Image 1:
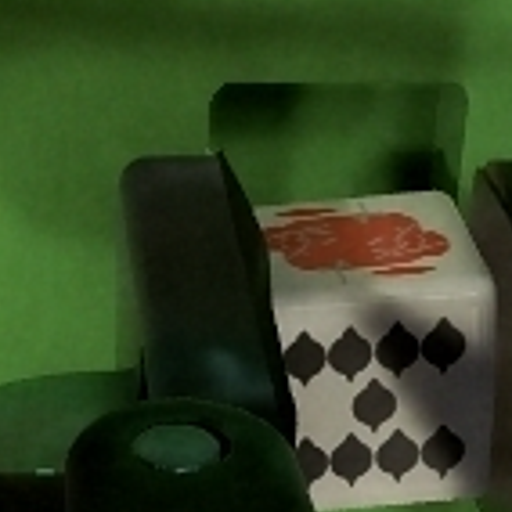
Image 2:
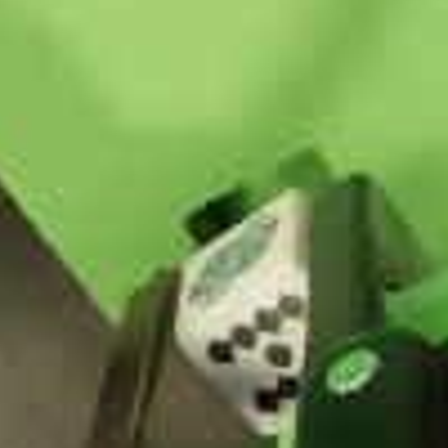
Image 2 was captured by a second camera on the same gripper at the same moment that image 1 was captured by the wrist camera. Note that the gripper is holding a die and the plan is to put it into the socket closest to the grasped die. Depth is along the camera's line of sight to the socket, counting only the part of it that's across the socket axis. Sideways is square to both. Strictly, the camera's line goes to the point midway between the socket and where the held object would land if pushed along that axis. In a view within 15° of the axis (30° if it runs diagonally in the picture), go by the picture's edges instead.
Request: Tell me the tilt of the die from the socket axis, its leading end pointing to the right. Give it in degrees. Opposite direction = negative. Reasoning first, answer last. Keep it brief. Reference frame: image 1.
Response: Leading end at (334, 300)
10 mm back along its center line: (357, 364)
If it were straight, that would be at (356, 365)
The difference has a component of 0.8 px to the right
At about 15.45 px/mm, that's 0.8 / 15.45 = 0.1 mm
Its back end leans asin(0.1 / 10) = 1° that way, so its leading end points to the left
So: -1
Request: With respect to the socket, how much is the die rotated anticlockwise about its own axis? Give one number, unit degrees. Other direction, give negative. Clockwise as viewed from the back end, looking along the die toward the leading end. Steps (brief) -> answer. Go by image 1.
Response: Across its leading end, its midline runs from (218, 311) to (450, 289)
Matched to the socket, that would run from (218, 301) to (450, 299)
So it's rolled about 5° anticlockwise
So: 5
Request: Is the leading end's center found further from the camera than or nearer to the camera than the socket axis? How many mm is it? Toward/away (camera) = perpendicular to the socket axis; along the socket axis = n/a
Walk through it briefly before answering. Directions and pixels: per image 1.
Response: Image 1: leading end at (334, 300), socket at (330, 202)
Image 2: leading end at (283, 272), socket at (288, 242)
Let g be the gap along the axis, d the offset away from image 1's camera, and s the offset to the right in image 1
s ≈ -2.0 mm
In image 1 it looks 6.4 mm out along the axis: 0.42 g + 0.91 d + 0.01 s = 6.4
In image 2 it looks 3.2 mm out along the axis: 0.48 g - 0.48 d + 0.73 s = 3.2
Solving: g = 11.5 mm, d = 1.8 mm
So: Further, 1.8 mm
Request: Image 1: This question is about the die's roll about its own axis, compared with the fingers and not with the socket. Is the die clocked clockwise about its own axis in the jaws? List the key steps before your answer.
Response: Across its leading end, its midline runs from (218, 311) to (450, 289)
Square in the fingers, that would run from (218, 300) to (449, 300)
So it's rolled about 6° anticlockwise
So: No
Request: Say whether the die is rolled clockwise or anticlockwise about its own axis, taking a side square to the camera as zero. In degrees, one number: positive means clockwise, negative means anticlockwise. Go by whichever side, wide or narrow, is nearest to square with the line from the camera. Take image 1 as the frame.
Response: 16
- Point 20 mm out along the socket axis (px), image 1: (375, 323)
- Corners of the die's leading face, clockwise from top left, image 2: (180, 260), (297, 180), (386, 284), (270, 357)
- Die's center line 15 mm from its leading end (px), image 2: (280, 348)
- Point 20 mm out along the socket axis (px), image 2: (283, 334)
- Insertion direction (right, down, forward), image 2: [0.05, -0.53, 0.84]
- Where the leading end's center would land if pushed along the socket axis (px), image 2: (286, 222)
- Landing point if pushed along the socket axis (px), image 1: (310, 232)
